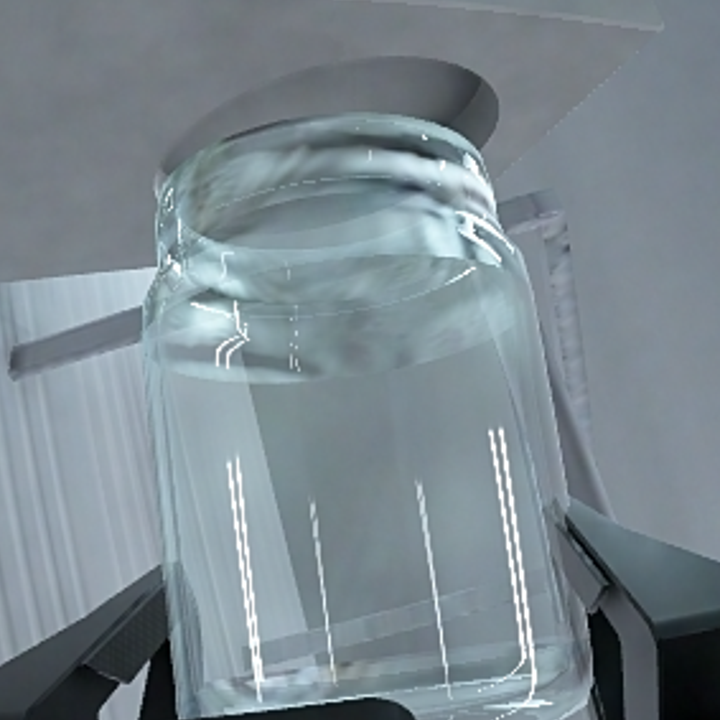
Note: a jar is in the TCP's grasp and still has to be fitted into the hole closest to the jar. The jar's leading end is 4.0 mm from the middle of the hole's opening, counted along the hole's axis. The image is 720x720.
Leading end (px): (321, 193)
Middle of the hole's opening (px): (329, 157)
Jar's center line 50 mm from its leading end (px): (351, 426)
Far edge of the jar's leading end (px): (338, 251)
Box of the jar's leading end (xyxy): [157, 110, 483, 255]
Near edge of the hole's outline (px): (307, 68)
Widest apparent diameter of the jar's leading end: 329 px
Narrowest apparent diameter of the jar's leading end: 140 px
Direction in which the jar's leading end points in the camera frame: [-0.13, -0.97, 0.21]
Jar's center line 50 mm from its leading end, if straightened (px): (383, 421)
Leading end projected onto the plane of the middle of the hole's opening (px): (316, 176)
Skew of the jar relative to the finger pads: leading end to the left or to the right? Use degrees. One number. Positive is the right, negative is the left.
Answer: 1
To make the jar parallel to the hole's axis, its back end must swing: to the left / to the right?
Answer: Right
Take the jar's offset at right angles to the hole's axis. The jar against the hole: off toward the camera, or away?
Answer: away
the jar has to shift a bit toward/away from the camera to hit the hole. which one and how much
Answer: toward, 7.4 mm
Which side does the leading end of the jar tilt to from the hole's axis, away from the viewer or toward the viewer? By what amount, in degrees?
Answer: Away, 1°
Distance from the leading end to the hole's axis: 8.2 mm
